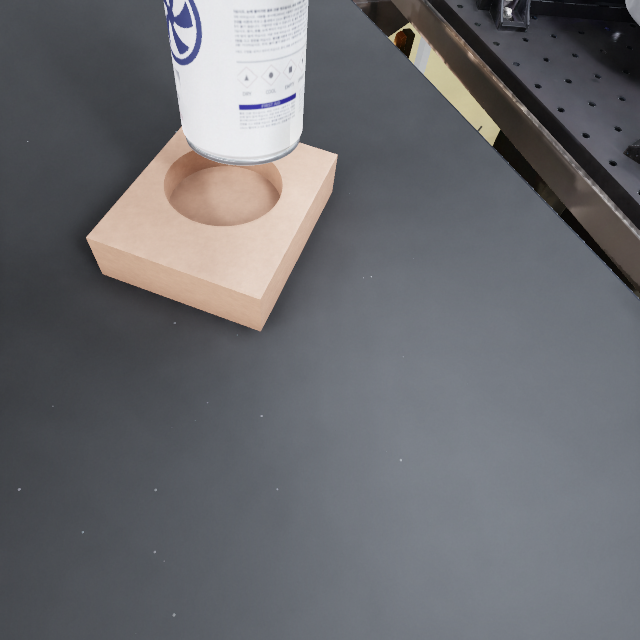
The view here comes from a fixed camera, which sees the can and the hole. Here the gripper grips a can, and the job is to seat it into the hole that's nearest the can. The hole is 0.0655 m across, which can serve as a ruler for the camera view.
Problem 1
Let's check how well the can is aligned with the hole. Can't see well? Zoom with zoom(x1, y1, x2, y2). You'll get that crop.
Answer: zoom(60, 0, 360, 300)
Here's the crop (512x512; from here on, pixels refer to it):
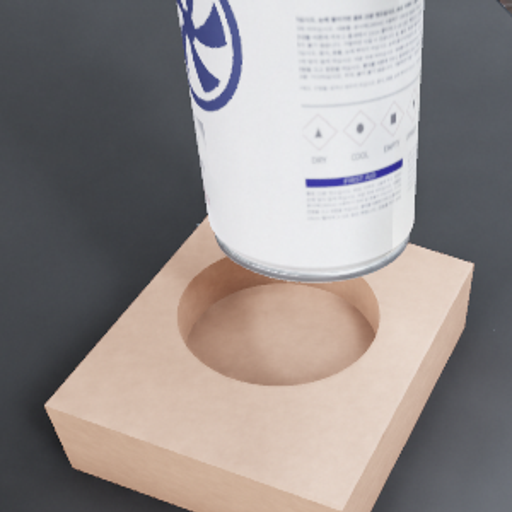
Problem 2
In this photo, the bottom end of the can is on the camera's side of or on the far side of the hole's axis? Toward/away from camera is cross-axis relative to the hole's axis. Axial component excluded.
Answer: far side
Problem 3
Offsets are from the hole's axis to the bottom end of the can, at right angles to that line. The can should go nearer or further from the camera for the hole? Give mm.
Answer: Nearer, 2.6 mm.
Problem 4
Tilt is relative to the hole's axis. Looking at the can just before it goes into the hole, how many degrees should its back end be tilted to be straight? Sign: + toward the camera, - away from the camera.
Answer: +9°
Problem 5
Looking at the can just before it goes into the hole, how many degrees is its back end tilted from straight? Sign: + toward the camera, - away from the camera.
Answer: -9°
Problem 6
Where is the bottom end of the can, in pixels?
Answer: (313, 231)
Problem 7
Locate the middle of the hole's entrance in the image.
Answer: (280, 312)
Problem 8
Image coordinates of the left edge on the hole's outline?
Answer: (176, 314)
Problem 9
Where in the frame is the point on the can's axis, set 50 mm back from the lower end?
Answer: (304, 49)
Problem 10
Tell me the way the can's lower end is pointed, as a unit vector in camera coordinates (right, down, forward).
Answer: [-0.07, 0.66, 0.75]
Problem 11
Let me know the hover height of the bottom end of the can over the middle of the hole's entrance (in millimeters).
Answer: 29.0 mm
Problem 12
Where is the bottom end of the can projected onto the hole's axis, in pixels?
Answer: (273, 237)
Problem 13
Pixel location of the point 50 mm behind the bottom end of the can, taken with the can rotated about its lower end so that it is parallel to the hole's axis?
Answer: (305, 63)
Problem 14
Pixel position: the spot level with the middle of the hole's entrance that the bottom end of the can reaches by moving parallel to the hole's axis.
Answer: (316, 305)
